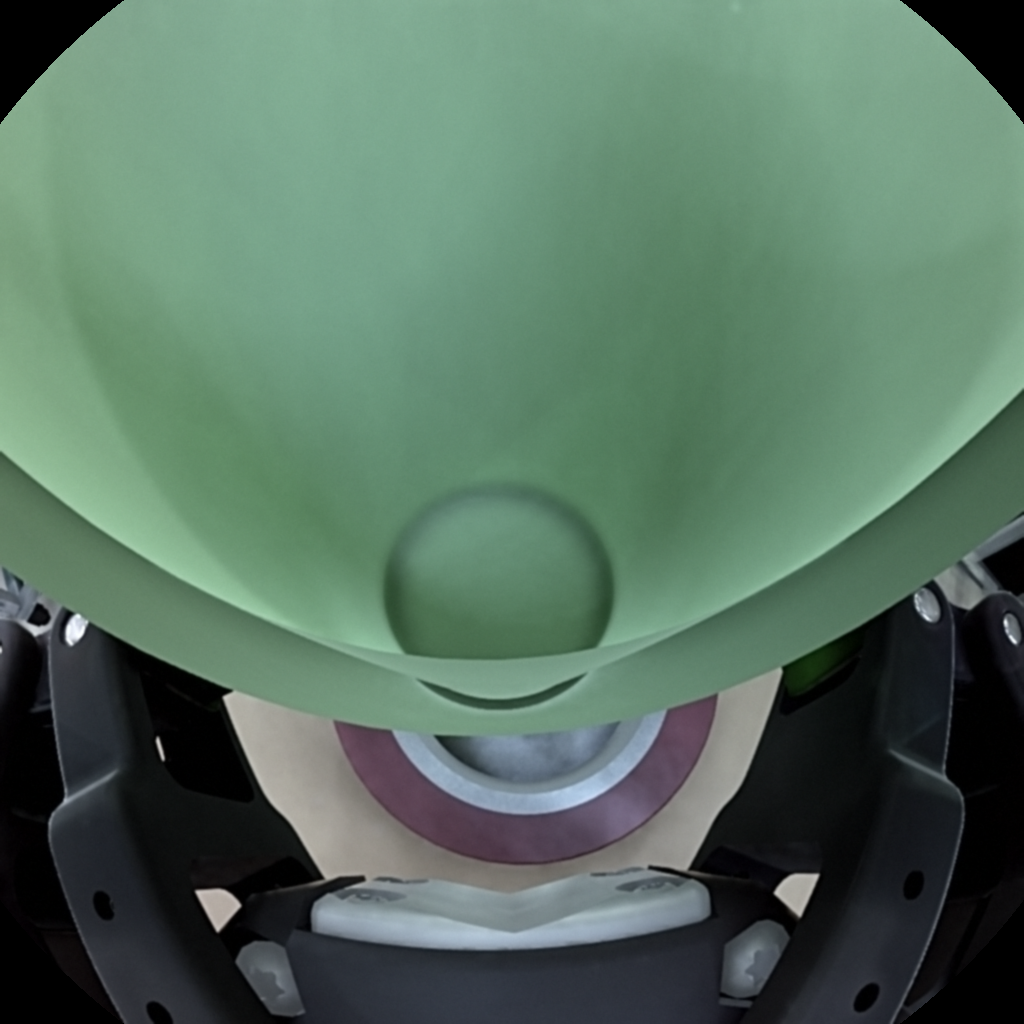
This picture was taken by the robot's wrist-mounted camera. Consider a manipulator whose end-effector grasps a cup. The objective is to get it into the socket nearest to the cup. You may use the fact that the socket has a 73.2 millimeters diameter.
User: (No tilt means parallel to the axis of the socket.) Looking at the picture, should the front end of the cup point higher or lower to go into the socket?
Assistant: higher
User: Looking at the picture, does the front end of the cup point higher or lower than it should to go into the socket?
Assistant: lower
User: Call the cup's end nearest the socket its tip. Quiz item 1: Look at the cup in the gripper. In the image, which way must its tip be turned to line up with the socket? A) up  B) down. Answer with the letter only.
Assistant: A
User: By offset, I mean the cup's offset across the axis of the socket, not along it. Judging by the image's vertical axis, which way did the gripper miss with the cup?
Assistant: Up
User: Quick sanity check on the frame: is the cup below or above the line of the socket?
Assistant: Above
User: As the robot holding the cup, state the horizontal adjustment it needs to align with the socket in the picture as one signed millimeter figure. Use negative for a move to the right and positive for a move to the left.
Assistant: -8.4 mm
